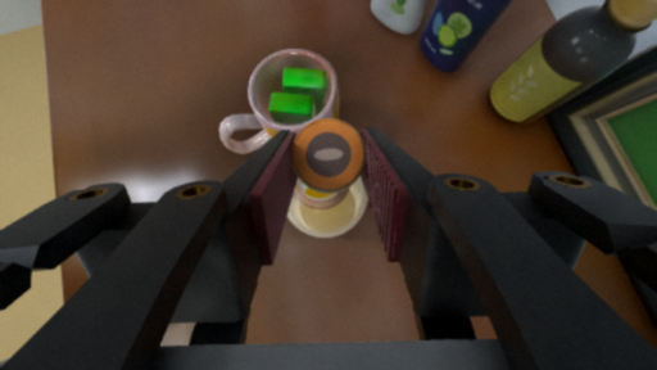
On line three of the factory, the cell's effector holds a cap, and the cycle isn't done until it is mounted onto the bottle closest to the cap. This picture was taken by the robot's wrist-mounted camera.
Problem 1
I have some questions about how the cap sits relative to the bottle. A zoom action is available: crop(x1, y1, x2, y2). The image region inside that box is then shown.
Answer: crop(270, 100, 400, 230)
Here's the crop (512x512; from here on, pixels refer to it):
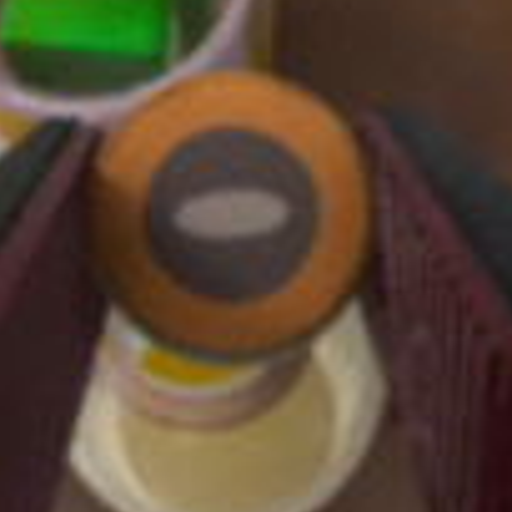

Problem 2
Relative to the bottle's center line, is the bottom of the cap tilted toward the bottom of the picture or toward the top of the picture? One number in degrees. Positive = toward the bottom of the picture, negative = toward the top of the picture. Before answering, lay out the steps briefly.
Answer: Bottom at x=232, y=235
10 mm back along its center line: x=231, y=220
If it were straight, that would be at x=230, y=208
The difference has a component of 11.3 px toward the bottom of the picture
At about 8.68 px/mm, that's 11.3 / 8.68 = 1.3 mm
Its top leans asin(1.3 / 10) = 7° that way, so its bottom points toward the top of the picture
Final answer: -7

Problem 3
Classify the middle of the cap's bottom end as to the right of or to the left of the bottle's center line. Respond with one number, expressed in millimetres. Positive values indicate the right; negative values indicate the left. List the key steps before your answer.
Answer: Bottom at x=232, y=235, bottle at x=200, y=307
Gap along the axis ≈ 24.9 mm
Pushed straight on, it lands at x=236, y=285
Its miss has a component of 36.1 px to the right
Scale that way ≈ 6.84 px/mm
Offset = 36.1 / 6.84 = 5.3 mm
Final answer: 5.3

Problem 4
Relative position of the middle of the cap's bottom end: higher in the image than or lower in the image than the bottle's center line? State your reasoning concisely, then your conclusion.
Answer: Bottom at x=232, y=235, bottle at x=200, y=307
Gap along the axis ≈ 24.9 mm
Pushed straight on, it lands at x=236, y=285
Its miss has a component of 22.1 px toward the top of the picture
Scale that way ≈ 6.73 px/mm
Offset = 22.1 / 6.73 = 3.3 mm
Final answer: Higher
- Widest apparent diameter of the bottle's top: 229 px
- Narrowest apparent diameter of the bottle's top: 220 px
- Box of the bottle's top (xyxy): [87, 198, 314, 422]
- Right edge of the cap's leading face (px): x=366, y=234
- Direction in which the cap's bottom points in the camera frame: [0.01, 0.06, 1.00]
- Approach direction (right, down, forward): [0.02, 0.19, 0.98]
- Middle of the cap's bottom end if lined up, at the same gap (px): x=188, y=261
